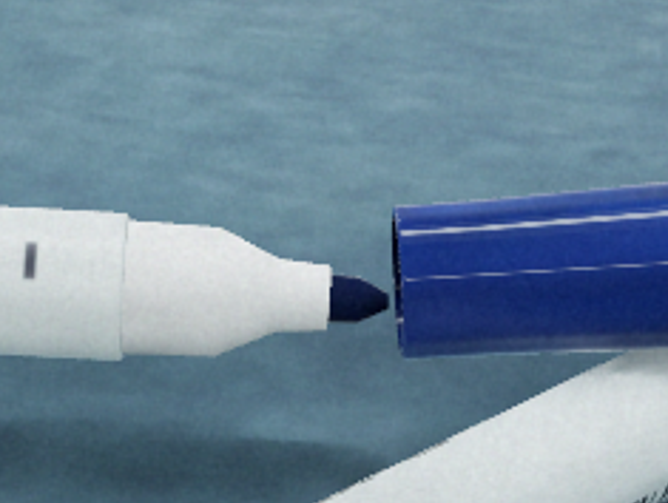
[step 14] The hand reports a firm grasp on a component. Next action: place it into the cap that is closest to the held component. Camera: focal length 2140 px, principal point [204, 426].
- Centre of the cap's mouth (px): [397, 283]
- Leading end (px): [388, 301]
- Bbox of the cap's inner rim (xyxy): [392, 216, 402, 349]
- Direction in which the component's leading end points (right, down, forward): [1.00, 0.05, 0.00]
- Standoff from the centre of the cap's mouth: 1 mm
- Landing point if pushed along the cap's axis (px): [397, 300]
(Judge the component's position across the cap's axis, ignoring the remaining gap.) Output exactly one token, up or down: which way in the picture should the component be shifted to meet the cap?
up
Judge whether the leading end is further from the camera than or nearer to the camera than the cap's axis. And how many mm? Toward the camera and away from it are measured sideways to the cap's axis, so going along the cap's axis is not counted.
Hard to tell from this view: probably between 2 mm nearer and 20 mm further. I'd look again from closer, or from another side.
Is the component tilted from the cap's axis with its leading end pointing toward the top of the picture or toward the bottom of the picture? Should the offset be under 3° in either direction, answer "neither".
Down
